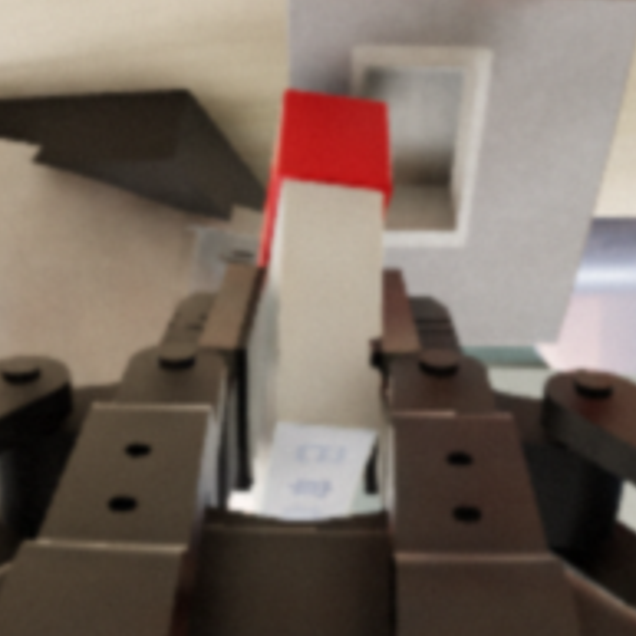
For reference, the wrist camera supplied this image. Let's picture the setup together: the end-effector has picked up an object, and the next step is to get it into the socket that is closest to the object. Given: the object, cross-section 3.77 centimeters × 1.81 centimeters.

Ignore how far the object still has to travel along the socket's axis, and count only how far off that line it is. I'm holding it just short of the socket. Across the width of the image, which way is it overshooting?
To the left.
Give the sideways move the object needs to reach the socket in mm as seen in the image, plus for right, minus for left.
+17.5 mm
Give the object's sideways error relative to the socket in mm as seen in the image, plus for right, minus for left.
-17.5 mm
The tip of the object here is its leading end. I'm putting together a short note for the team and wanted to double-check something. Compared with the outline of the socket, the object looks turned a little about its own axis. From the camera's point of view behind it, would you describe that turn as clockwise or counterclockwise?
Clockwise
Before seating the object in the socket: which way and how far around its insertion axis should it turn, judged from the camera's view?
counterclockwise 9°
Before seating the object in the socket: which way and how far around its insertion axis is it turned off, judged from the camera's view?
clockwise 9°
